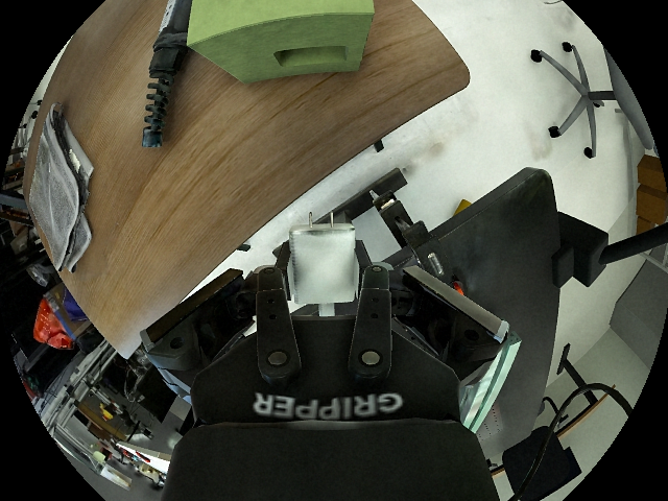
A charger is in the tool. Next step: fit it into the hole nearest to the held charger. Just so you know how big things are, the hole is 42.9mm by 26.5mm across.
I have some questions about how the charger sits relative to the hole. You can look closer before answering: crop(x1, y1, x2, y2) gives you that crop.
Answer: crop(100, 0, 510, 410)
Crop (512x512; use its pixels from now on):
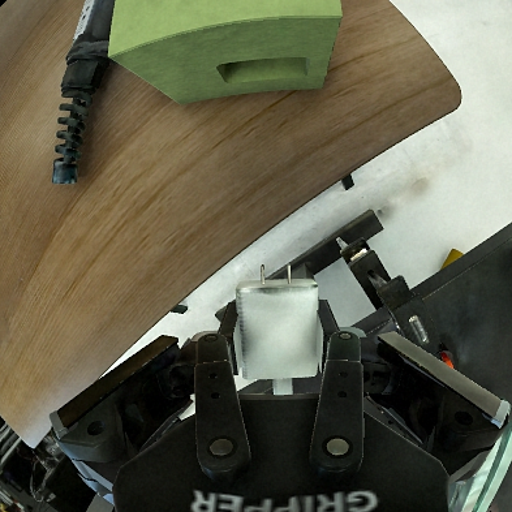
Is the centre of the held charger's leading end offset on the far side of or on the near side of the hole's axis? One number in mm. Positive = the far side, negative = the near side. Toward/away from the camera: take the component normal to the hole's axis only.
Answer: -3.4
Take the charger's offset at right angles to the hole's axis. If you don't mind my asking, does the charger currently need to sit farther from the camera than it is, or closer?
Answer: farther
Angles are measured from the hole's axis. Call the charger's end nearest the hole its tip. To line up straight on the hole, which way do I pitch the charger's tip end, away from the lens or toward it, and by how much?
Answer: Toward the lens, 6°
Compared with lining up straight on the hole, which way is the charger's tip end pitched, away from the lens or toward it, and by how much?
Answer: Away from the lens, 6°
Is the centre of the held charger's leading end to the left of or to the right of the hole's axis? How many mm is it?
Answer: left, 0.2 mm
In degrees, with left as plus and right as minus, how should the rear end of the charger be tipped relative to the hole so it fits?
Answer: -2°
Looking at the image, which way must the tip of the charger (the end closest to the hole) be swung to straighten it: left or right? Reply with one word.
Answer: left
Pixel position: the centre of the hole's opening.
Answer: (264, 70)
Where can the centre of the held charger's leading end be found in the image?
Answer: (275, 264)
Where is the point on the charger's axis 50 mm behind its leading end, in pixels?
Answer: (279, 359)
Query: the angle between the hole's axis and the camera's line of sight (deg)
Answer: 65°
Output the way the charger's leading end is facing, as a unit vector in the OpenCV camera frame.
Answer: [-0.03, -0.96, -0.28]
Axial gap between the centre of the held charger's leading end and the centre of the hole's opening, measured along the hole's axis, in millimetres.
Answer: 98.8 mm
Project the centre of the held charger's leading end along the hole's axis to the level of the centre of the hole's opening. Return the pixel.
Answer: (264, 67)
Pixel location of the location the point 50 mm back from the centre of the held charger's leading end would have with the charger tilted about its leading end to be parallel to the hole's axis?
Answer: (282, 354)
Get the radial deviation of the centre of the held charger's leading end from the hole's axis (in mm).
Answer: 3.4 mm
